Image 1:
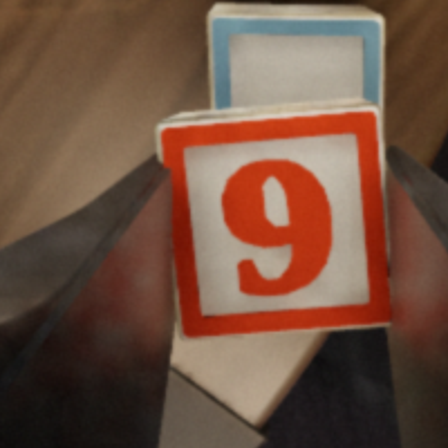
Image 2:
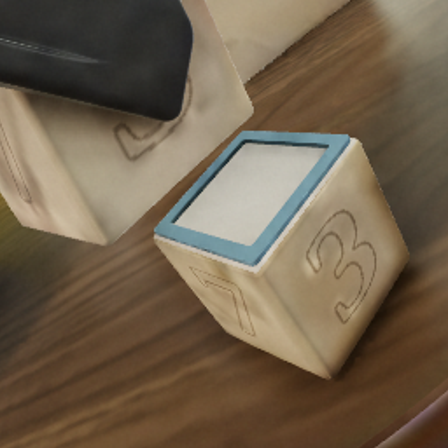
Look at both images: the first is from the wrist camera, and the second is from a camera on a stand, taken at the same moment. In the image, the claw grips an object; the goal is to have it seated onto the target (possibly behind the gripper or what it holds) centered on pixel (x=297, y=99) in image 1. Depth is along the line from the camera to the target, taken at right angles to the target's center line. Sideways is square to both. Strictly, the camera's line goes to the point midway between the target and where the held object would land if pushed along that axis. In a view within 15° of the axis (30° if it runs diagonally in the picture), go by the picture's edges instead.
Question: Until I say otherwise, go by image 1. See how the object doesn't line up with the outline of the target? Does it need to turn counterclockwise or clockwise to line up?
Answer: clockwise
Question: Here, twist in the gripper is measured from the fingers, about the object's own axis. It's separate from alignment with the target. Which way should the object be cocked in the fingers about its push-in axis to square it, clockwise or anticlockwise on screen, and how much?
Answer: clockwise, 5°
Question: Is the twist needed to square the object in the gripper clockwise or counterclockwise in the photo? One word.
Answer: clockwise
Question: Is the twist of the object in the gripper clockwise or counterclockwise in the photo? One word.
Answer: counterclockwise
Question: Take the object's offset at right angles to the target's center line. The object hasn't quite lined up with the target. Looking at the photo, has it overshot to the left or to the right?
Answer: It has overshot to the left.
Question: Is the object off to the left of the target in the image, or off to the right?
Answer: It's off to the left.
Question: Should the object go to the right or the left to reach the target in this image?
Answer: The right
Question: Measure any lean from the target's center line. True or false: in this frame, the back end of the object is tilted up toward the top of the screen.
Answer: True
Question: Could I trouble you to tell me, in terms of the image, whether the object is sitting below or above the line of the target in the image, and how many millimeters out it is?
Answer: Below, 13.1 mm
